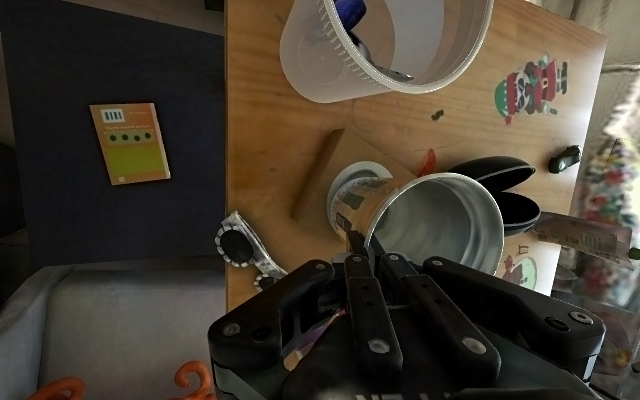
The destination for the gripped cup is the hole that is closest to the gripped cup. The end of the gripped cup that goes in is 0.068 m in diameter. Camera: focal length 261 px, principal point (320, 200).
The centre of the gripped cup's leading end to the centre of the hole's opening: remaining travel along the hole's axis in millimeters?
7 mm

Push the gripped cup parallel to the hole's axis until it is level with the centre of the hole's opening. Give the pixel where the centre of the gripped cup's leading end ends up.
(357, 207)

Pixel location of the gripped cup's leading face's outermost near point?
(332, 198)

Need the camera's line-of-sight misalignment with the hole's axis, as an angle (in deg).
34

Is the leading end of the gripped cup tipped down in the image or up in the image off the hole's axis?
Up

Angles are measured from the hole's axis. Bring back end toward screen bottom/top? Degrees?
Toward screen top, 3°

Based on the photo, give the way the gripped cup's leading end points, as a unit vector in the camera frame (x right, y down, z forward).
[-0.23, -0.19, 0.96]

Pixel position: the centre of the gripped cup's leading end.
(360, 208)

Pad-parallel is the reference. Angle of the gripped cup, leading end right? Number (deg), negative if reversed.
-11

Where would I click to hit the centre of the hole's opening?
(364, 202)

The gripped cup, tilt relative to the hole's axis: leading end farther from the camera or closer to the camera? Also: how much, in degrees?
8° farther

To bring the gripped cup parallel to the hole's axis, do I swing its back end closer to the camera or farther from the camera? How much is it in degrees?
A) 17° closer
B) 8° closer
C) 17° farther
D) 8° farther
D

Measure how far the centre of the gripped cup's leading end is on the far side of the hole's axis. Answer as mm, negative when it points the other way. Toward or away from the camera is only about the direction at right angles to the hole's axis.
-6

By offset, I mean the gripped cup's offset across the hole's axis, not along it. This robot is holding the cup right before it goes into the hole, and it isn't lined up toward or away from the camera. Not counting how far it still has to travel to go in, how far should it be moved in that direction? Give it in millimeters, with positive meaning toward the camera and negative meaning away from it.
-6 mm

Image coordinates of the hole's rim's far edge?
(388, 212)

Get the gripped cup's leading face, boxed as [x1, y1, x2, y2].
[330, 177, 388, 238]
